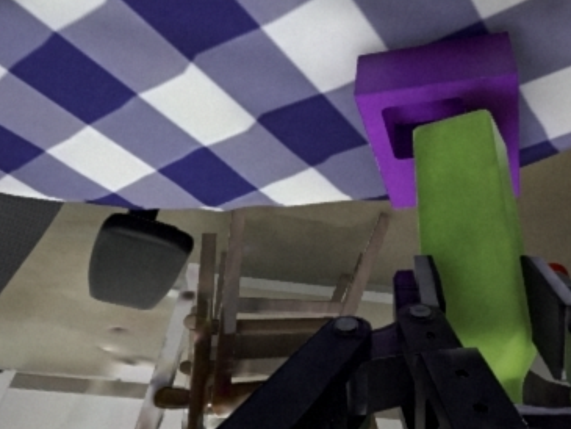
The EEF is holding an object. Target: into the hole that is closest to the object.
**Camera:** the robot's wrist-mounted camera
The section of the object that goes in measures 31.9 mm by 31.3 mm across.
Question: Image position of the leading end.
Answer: (459, 134)

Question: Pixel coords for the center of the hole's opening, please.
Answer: (426, 130)

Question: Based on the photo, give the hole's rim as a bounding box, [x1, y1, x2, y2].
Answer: [379, 96, 470, 160]

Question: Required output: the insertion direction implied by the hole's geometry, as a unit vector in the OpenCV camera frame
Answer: [0.03, -0.74, 0.68]

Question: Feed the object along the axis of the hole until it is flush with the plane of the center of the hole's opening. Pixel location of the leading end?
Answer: (458, 122)

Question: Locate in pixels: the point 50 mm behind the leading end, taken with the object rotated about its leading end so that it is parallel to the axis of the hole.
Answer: (472, 239)

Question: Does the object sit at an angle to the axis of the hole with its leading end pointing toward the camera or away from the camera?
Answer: Toward

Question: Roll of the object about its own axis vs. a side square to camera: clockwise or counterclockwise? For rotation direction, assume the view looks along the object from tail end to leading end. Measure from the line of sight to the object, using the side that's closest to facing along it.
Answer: Counterclockwise

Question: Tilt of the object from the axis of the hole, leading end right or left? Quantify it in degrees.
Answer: Left, 0.8°

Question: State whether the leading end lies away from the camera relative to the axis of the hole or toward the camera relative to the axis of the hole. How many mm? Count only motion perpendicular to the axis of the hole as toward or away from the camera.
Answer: Toward, 3.2 mm

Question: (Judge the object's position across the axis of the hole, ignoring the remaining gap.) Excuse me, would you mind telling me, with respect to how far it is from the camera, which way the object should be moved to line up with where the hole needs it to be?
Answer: Farther from the camera

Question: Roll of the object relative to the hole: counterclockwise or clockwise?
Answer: Counterclockwise

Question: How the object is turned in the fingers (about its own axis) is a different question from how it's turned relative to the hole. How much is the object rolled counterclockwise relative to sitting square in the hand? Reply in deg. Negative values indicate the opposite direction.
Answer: 25.8
